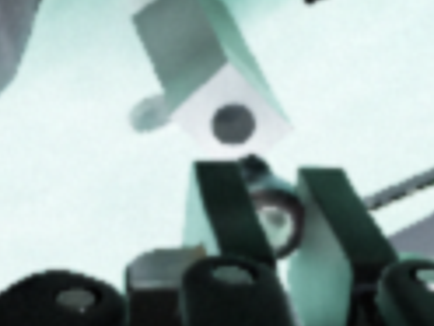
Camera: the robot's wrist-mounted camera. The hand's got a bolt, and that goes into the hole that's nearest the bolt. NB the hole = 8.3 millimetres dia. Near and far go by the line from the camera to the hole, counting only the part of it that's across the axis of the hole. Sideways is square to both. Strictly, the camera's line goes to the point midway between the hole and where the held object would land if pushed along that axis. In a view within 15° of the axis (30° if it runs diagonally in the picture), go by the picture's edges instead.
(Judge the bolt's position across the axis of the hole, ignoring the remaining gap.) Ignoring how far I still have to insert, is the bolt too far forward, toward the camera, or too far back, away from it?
It's too far back.
